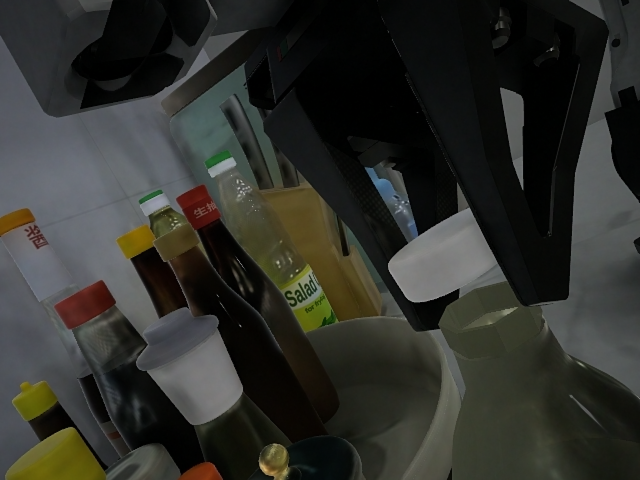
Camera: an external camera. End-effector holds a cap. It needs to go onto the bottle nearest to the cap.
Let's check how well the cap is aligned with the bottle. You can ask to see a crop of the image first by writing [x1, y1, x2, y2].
[370, 200, 580, 410]
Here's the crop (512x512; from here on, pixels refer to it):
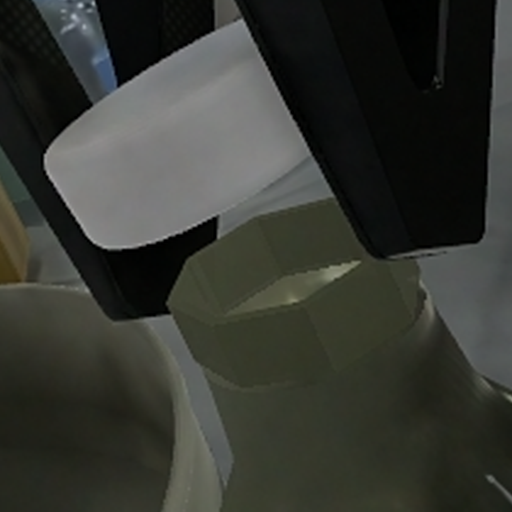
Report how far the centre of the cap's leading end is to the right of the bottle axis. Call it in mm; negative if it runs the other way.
-1.5
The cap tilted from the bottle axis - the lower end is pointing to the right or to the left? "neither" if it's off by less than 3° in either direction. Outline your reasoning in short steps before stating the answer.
Lower end at [221, 172]
10 mm back along its center line: [170, 93]
If it were straight, that would be at [182, 90]
The difference has a component of 11.9 px to the left
At about 9.7 px/mm, that's 11.9 / 9.7 = 1.2 mm
Its back end leans asin(1.2 / 10) = 7° that way, so its lower end points to the right
Answer: Right
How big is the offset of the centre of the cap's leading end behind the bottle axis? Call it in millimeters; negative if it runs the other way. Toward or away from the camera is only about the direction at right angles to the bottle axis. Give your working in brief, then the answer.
Lower end at [221, 172], bottle at [277, 257]
Gap along the axis ≈ 12.4 mm
Pushed straight on, it lands at [268, 270]
Its miss has a component of 8.5 px toward the viewer
Scale that way ≈ 3.97 px/mm
Offset = 8.5 / 3.97 = 2.1 mm
Answer: -2.1
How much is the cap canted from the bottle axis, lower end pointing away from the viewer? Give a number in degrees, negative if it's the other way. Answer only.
-6
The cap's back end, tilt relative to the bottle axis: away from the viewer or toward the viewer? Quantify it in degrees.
Away, 6°
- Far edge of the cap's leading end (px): [209, 141]
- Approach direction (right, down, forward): [0.46, 0.87, 0.17]
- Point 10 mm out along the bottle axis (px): [240, 179]
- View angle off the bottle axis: 65°
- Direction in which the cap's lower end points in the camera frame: [0.55, 0.84, 0.04]
